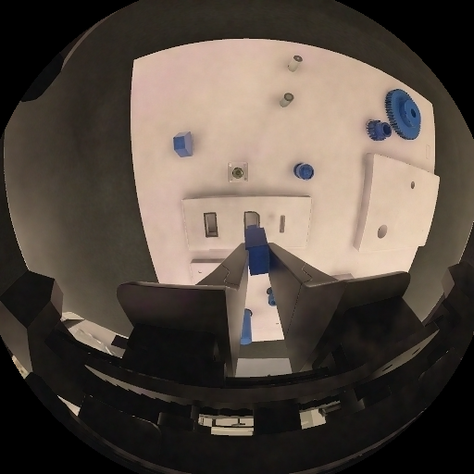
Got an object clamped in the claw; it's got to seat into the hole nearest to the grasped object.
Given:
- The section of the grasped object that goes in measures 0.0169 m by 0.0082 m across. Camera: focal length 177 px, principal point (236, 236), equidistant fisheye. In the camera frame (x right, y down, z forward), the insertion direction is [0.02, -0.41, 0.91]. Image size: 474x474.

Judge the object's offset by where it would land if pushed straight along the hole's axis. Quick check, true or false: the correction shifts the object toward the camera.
False
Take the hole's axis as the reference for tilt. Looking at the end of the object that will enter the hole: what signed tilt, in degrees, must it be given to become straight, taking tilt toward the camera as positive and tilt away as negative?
-8.7°
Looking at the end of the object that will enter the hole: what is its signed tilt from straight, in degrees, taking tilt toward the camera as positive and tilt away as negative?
8.7°
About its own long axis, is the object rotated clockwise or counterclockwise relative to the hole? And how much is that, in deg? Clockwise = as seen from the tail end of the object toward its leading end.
Counterclockwise, 8.5°
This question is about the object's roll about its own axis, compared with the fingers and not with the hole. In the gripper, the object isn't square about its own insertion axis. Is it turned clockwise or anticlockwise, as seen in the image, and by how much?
anticlockwise, 9.0°
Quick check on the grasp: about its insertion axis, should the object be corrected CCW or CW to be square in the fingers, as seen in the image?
CW
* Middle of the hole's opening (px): (251, 223)
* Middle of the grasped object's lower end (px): (254, 235)
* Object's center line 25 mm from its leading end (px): (258, 259)
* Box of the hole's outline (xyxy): [245, 213, 258, 233]
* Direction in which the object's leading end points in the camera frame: [0.00, -0.55, 0.84]
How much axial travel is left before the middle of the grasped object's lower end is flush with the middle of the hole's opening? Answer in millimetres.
Hard to tell from this far: roughly 33 to 50 mm. A closer look would help.
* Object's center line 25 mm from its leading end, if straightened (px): (258, 254)
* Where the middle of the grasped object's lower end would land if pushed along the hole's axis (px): (251, 217)
